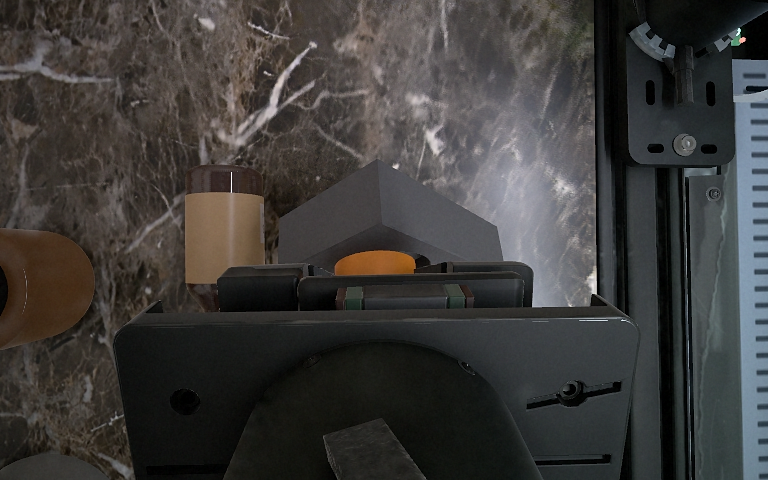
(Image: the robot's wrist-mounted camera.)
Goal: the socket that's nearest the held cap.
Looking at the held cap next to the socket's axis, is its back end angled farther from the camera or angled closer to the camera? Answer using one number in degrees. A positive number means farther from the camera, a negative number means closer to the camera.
0.9
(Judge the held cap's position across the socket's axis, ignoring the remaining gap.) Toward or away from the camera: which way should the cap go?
Away from the camera
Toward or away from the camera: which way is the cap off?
Toward the camera
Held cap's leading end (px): [375, 266]
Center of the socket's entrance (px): [389, 267]
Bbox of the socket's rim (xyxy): [348, 251, 430, 281]
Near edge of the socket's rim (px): [389, 251]
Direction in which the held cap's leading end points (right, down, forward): [-0.07, -0.91, 0.40]
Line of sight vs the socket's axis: 68.9 degrees
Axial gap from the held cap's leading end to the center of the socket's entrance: 5.0 mm
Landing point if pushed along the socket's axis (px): [374, 254]
